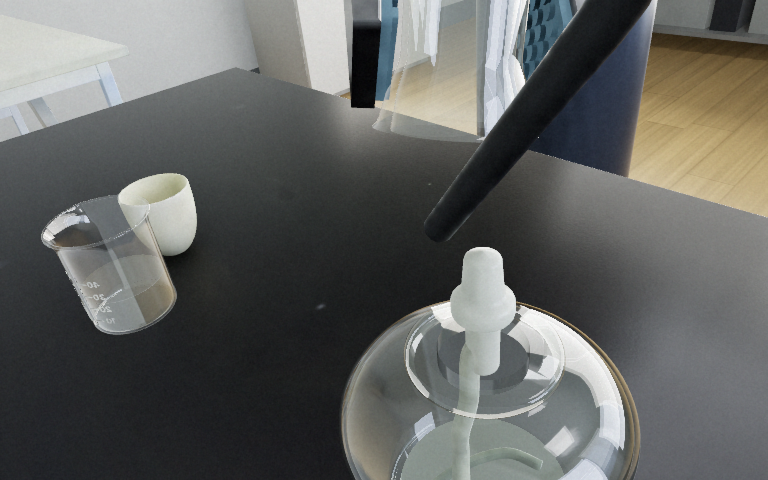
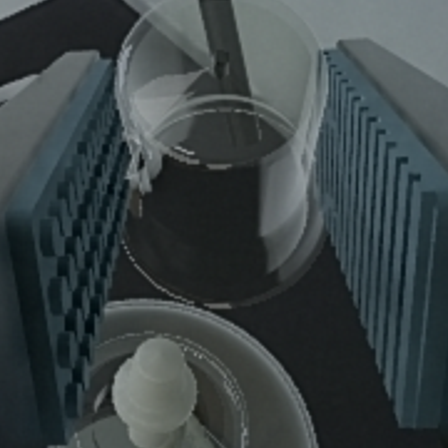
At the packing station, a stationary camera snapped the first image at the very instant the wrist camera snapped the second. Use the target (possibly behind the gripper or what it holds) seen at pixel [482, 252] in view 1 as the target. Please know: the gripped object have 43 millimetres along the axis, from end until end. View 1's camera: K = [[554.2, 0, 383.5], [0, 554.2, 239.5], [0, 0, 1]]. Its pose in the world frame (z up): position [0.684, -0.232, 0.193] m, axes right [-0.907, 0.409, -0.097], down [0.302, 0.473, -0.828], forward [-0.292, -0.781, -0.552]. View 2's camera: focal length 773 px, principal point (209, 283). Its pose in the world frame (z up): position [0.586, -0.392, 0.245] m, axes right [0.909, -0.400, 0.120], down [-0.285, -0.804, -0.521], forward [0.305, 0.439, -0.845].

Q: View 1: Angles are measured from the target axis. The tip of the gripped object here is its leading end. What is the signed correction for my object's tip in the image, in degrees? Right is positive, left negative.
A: 6.1°

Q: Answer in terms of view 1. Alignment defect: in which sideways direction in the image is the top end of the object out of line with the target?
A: Right

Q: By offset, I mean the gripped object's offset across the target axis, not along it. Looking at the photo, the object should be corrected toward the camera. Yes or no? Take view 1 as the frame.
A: No

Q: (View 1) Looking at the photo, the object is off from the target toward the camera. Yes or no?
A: Yes

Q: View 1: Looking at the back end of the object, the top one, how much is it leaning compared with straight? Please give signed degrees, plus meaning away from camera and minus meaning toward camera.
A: +16.4°

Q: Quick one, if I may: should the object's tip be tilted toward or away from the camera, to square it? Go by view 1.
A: Away
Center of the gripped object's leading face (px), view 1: (454, 132)
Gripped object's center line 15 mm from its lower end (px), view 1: (460, 57)
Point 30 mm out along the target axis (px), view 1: (482, 146)
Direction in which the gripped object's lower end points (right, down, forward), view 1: [-0.05, 0.95, 0.31]
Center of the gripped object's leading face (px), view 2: (223, 205)
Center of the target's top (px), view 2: (160, 355)
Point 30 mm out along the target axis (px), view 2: (173, 274)
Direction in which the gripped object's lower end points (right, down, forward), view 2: [0.03, 0.28, 0.96]
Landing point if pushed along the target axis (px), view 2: (198, 318)
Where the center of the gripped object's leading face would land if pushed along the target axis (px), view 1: (458, 275)

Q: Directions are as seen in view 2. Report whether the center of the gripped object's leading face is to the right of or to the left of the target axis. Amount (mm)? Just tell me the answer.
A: 6 mm right

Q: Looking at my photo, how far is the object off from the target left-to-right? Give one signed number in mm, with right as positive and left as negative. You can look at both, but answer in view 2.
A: +6 mm

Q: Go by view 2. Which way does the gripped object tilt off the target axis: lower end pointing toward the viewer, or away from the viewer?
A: Away

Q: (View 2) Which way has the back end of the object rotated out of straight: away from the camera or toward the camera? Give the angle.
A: Toward the camera, 16.5°
